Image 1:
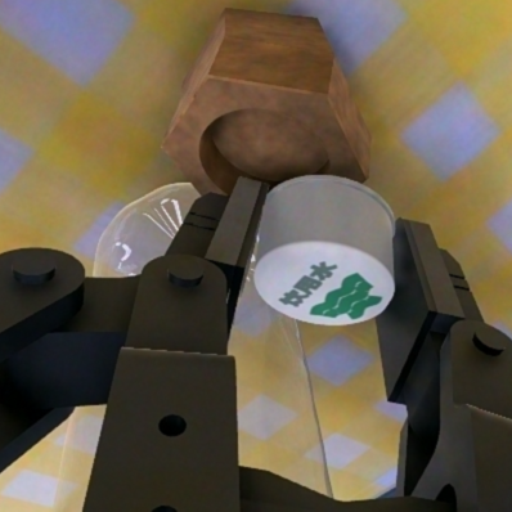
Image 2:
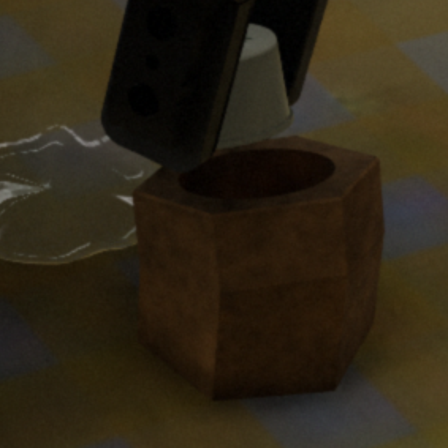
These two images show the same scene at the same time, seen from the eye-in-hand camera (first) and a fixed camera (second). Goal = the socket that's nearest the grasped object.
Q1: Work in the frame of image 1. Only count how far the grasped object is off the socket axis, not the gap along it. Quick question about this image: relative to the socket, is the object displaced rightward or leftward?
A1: It's displaced rightward.
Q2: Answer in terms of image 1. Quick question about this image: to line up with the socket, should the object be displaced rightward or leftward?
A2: It should be displaced leftward.
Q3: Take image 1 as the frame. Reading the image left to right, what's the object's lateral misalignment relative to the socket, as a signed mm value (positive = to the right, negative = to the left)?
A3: +17.2 mm
